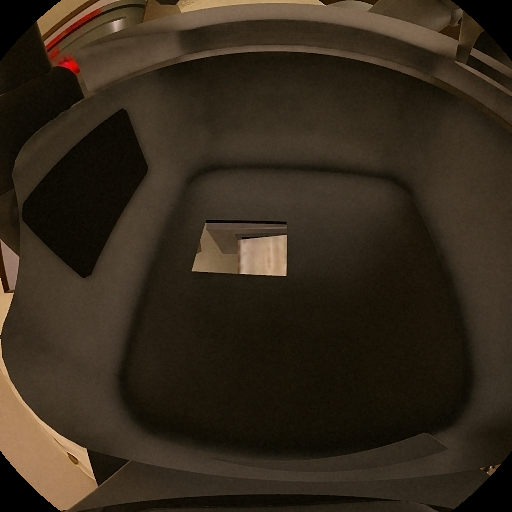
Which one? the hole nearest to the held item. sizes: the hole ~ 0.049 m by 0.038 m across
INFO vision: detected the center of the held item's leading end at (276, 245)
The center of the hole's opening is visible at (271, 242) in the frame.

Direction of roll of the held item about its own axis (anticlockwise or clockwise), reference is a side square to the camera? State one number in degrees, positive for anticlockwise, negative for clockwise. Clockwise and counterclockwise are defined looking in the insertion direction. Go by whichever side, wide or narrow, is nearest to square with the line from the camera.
9
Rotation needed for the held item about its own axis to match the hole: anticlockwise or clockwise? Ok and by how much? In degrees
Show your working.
Across its leading end, its midline runs from (245, 247) to (308, 242)
Matched to the hole, that would run from (244, 245) to (308, 244)
So it's rolled about 12° anticlockwise
=> 12° clockwise
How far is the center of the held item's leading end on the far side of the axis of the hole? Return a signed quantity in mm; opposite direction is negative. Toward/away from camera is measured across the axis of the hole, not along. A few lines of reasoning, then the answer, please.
Leading end at (276, 245), hole at (271, 242)
Gap along the axis ≈ 2.7 mm
Pushed straight in, it lands at (276, 241)
Its miss has a component of 1.4 px nearer to the camera
Scale that way ≈ 0.46 px/mm
Offset = 1.4 / 0.46 = 3.0 mm
=> -3.0
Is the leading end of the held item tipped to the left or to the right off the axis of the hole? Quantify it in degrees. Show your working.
Leading end at (276, 245)
10 mm back along its center line: (277, 258)
If it were straight, that would be at (276, 258)
The difference has a component of 0.2 px to the right
At about 1.42 px/mm, that's 0.2 / 1.42 = 0.1 mm
Its back end leans asin(0.1 / 10) = 1° that way, so its leading end points to the left
=> 1° left
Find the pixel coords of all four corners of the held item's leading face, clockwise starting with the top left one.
(237, 239), (307, 233), (309, 249), (252, 254)
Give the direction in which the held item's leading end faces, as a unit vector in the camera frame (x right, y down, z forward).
[-0.01, -0.96, 0.28]
